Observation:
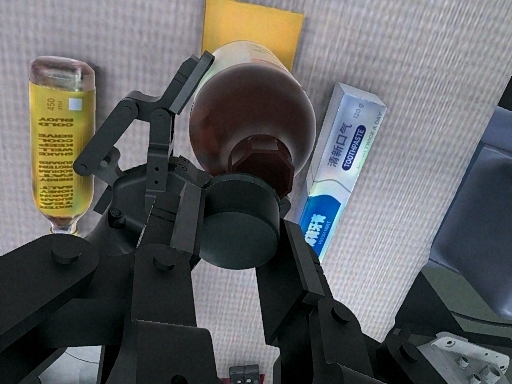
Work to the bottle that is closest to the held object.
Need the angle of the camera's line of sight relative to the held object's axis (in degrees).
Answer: 43 degrees
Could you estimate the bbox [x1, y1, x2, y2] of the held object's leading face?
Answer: [196, 172, 280, 234]
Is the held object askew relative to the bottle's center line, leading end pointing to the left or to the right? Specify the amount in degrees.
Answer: Right, 8 degrees
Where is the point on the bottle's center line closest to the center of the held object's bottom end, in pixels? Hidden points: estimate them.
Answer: (264, 185)
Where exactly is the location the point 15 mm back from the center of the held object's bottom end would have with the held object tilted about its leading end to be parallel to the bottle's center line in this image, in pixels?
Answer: (239, 229)
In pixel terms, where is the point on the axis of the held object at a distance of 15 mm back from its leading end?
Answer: (234, 237)
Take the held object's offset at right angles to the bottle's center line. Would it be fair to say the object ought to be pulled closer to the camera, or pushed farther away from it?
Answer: pulled
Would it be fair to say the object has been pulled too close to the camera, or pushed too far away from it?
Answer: pushed
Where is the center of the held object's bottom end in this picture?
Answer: (238, 205)
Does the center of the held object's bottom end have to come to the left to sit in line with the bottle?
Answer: No
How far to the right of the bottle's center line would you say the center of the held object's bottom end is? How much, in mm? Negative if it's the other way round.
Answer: -9.9
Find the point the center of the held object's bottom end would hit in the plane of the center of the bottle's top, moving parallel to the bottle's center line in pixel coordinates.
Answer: (237, 198)
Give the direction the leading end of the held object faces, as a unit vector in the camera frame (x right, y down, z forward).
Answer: [0.04, -0.65, 0.75]
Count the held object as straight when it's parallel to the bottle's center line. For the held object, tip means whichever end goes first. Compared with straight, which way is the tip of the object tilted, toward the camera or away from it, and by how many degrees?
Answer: Toward the camera, 12°
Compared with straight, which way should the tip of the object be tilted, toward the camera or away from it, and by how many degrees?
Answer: Away from the camera, 12°
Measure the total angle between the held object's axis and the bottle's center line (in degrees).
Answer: 14 degrees
